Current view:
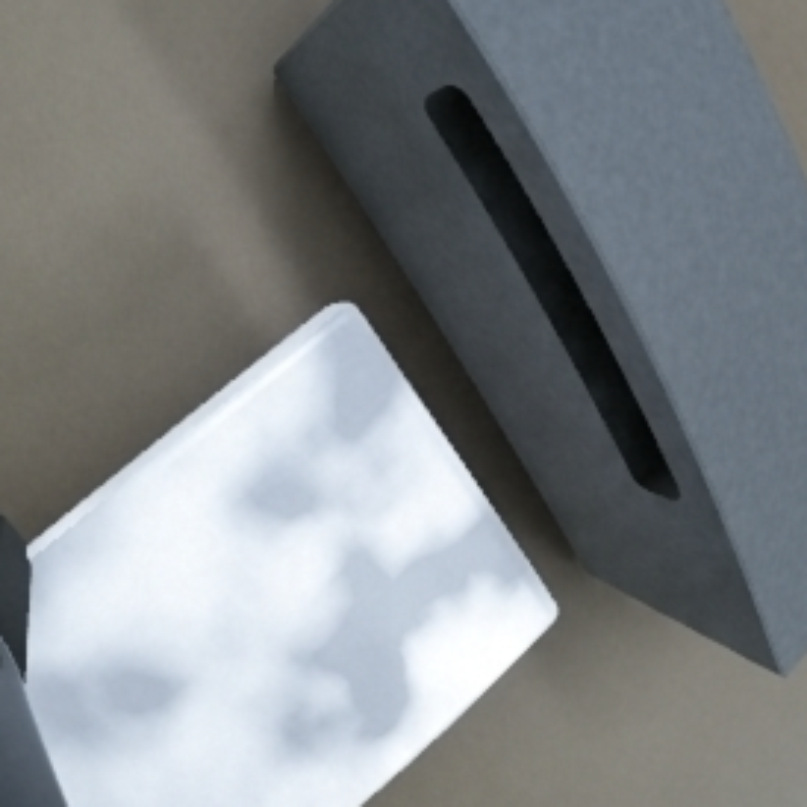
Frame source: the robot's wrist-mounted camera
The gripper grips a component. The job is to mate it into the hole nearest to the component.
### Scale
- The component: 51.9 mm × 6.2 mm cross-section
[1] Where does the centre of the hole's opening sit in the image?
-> [567, 312]

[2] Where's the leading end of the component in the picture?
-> [462, 469]

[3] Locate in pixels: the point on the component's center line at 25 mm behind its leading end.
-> [308, 607]

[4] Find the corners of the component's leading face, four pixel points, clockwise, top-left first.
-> [334, 298], [354, 294], [567, 613], [541, 602]

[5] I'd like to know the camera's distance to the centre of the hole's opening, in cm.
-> 8.4 cm

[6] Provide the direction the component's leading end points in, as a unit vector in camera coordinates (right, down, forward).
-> [0.74, -0.61, 0.28]

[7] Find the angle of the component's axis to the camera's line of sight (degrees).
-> 71

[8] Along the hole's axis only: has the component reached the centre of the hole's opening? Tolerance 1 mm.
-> No

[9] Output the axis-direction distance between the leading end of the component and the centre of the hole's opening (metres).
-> 0.016

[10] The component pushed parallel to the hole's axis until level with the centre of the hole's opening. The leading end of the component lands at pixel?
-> [553, 389]

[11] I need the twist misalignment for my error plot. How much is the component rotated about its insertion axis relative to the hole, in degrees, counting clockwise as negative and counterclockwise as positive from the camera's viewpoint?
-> 2°

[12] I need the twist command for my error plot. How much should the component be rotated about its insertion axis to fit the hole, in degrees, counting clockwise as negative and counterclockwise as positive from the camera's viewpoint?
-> -2°

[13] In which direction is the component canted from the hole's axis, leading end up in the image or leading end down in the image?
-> Up

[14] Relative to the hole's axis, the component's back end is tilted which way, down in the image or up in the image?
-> Down

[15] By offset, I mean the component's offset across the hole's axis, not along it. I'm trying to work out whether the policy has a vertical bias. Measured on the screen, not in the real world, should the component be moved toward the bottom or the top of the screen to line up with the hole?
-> Top

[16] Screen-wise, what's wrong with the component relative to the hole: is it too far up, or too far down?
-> It's too far down on the screen.

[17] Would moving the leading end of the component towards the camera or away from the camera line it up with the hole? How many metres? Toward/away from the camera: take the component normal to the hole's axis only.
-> 0.017 m towards

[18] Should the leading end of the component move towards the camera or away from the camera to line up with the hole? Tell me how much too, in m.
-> 0.017 m towards

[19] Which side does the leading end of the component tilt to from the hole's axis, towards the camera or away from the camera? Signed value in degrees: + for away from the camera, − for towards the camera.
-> +5
